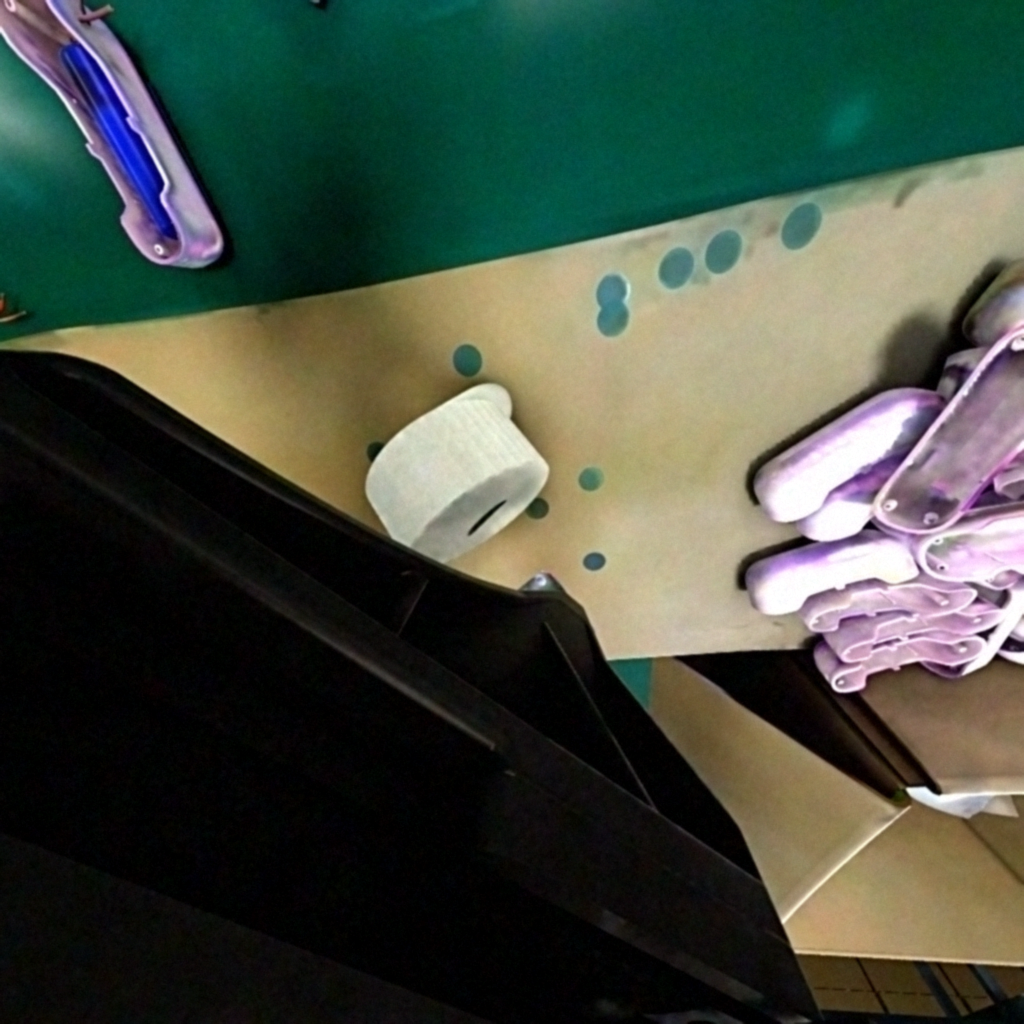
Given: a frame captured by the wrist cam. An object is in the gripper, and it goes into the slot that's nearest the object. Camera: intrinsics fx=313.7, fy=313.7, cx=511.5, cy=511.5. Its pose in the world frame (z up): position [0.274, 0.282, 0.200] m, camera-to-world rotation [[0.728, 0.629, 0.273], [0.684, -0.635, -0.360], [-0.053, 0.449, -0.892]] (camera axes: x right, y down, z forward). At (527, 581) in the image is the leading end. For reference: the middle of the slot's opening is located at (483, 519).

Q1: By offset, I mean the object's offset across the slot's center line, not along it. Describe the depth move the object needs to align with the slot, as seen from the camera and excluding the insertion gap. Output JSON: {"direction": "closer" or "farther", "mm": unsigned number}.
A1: {"direction": "farther", "mm": 3.7}
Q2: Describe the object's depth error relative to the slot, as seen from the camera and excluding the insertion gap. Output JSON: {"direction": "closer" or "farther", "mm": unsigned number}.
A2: {"direction": "closer", "mm": 3.7}
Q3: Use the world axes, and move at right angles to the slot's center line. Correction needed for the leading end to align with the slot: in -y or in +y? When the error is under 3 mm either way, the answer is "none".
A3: none
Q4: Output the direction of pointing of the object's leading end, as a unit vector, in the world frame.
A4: [-0.85, 0.00, -0.52]
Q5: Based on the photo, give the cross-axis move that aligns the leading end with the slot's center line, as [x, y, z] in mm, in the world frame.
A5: [1.9, -1.3, -2.9]
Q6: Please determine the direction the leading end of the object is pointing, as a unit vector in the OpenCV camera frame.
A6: [-0.59, -0.77, 0.23]
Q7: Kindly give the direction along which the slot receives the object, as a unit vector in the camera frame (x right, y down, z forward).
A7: [-0.58, -0.77, 0.25]
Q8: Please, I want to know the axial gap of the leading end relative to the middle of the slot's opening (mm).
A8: 32.9
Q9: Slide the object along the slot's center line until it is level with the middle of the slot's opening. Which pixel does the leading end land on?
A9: (481, 517)
